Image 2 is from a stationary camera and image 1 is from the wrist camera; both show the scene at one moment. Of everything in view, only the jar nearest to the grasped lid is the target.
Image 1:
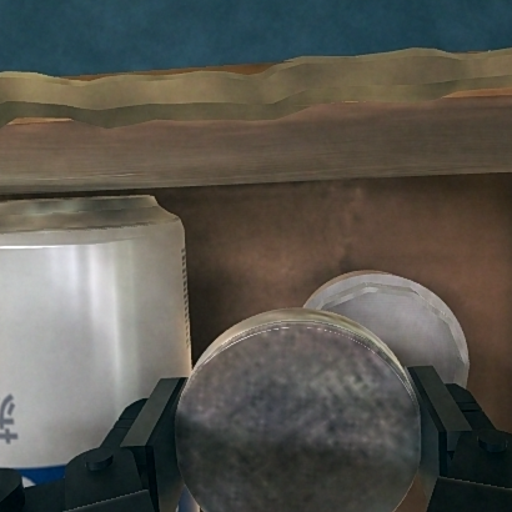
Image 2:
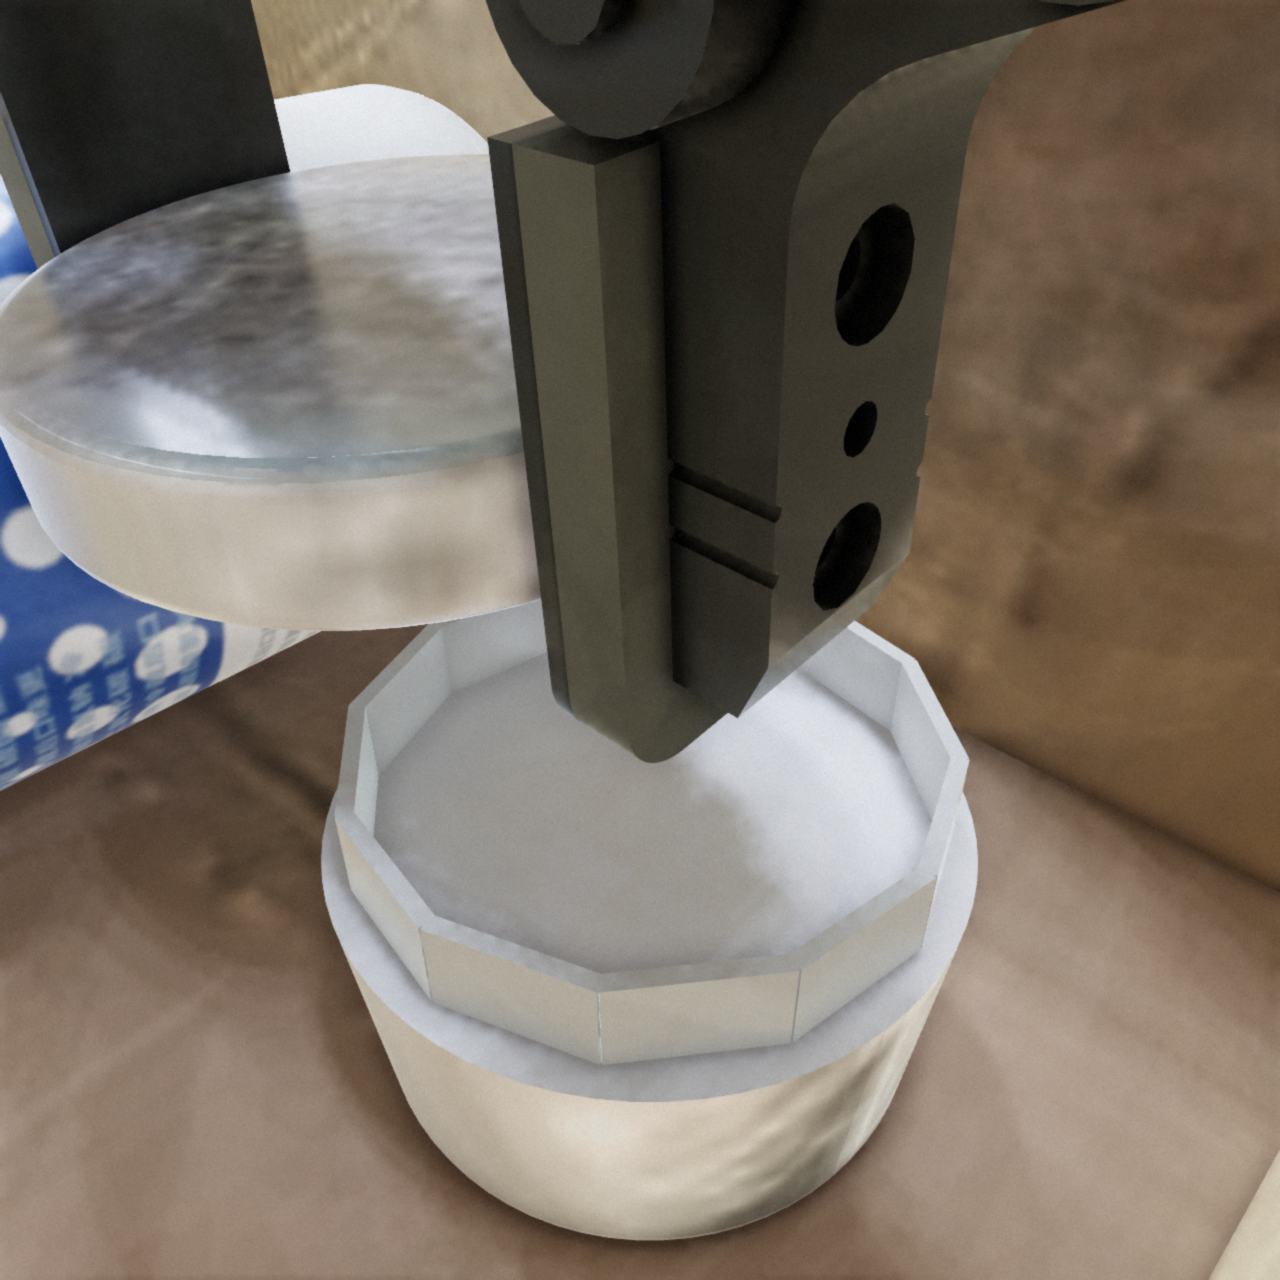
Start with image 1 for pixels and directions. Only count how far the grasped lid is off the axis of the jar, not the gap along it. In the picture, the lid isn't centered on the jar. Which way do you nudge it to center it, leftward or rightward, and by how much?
Rightward, 23 mm

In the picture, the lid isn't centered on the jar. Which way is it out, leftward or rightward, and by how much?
Leftward, 23 mm

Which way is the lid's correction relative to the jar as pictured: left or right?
Right

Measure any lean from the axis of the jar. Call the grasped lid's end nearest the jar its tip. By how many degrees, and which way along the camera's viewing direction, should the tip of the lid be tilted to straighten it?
4° away from the camera

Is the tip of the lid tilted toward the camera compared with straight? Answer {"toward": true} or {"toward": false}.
{"toward": true}
